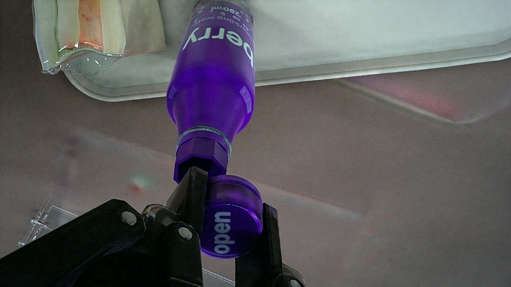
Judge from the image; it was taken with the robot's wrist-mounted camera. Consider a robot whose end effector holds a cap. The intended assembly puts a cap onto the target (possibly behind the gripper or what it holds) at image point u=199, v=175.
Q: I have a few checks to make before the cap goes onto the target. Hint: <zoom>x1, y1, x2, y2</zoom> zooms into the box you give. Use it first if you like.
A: <zoom>130, 107, 310, 287</zoom>
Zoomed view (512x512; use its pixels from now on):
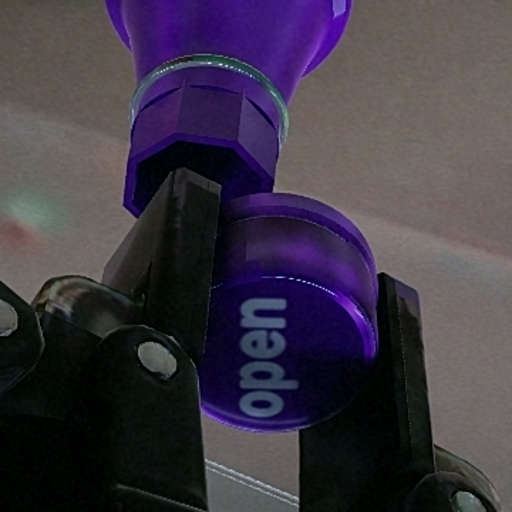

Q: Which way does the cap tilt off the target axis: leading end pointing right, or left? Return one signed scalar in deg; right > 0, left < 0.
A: -1

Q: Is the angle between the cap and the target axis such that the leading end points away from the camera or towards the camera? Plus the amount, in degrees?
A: 9° away

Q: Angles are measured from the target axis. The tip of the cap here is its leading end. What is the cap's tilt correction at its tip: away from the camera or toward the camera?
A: The tip needs 9° toward the camera.
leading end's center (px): [274, 279]
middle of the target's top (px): [198, 193]
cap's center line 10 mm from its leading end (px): [272, 322]
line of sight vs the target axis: 41°
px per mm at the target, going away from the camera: 4.9
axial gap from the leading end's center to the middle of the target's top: 1.77 cm
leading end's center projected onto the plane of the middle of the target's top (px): [279, 198]
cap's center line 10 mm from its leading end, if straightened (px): [270, 331]
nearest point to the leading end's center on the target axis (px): [186, 274]
